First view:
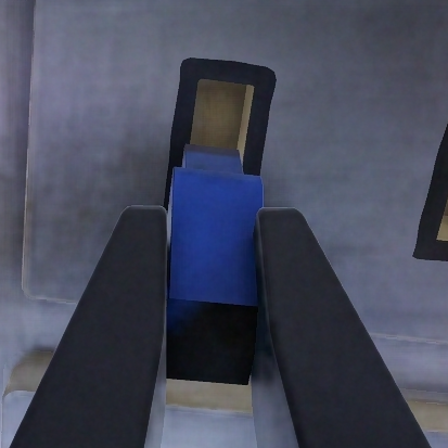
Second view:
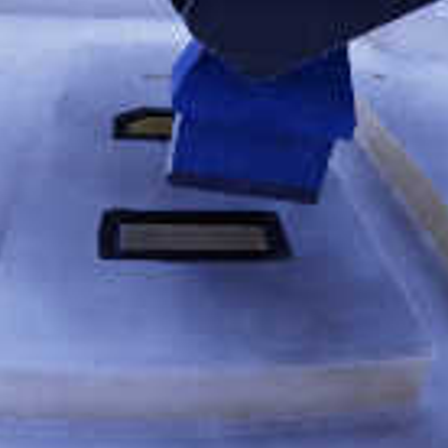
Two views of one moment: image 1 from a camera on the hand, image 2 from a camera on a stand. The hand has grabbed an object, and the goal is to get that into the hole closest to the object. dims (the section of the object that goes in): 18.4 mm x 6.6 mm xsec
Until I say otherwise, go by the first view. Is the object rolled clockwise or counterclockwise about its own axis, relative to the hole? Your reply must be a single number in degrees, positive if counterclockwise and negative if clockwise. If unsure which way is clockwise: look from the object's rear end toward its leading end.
0

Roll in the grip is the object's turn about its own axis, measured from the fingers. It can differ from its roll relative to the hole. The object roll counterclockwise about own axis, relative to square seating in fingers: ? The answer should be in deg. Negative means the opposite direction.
-6

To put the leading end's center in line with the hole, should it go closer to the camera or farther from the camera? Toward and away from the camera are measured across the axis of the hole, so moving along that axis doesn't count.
closer

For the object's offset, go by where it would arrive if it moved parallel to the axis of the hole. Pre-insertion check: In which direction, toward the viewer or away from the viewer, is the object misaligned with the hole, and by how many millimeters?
Away from the viewer, 5.1 mm

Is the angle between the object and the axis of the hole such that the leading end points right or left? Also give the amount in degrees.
0°

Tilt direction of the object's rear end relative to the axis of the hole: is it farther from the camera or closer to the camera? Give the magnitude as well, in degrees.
farther, 8°

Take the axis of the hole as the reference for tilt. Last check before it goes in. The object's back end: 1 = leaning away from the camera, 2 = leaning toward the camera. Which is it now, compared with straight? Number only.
1

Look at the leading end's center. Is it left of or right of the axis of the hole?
left

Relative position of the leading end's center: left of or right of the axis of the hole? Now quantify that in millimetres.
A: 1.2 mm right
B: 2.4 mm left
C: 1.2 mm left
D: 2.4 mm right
B

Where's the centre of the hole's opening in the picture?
(216, 154)

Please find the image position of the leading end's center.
(202, 213)

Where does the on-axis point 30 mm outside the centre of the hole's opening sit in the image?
(226, 245)

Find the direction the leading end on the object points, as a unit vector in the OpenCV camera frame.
[-0.03, -0.51, 0.86]

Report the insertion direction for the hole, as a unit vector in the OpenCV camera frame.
[-0.02, -0.39, 0.92]

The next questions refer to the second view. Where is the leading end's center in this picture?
(240, 183)

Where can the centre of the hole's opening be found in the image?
(193, 234)

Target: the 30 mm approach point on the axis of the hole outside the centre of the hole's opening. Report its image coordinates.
(209, 4)

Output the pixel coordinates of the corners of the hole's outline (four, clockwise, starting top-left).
(119, 218), (261, 219), (270, 250), (117, 249)

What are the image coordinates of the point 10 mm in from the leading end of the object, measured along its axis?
(258, 108)

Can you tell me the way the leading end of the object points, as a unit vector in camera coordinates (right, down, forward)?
[-0.25, 0.91, 0.34]

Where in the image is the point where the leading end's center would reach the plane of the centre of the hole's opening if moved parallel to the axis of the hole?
(235, 239)

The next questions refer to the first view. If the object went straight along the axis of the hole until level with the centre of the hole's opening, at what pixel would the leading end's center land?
(201, 191)
